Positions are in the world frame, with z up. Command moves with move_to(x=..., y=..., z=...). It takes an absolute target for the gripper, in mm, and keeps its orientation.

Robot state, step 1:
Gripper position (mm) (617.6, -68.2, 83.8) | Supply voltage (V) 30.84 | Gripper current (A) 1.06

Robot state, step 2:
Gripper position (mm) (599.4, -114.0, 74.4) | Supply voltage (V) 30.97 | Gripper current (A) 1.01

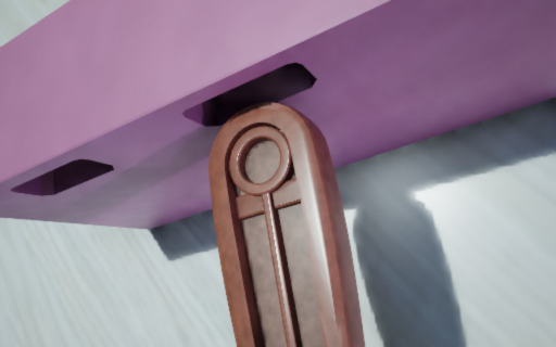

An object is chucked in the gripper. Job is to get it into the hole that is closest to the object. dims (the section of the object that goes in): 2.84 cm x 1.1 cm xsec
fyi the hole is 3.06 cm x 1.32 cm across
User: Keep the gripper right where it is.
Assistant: move_to(x=599.4, y=-114.0, z=74.4)
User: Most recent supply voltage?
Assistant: 30.97 V
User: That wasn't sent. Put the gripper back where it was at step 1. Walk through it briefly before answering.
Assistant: Now at (599.4, -114.0, 74.4)
Move by (18.2, 45.8, 9.4)
x: 599.4 + 18.2 = 617.6
y: -114.0 + 45.8 = -68.2
z: 74.4 + 9.4 = 83.8
So: move_to(x=617.6, y=-68.2, z=83.8)
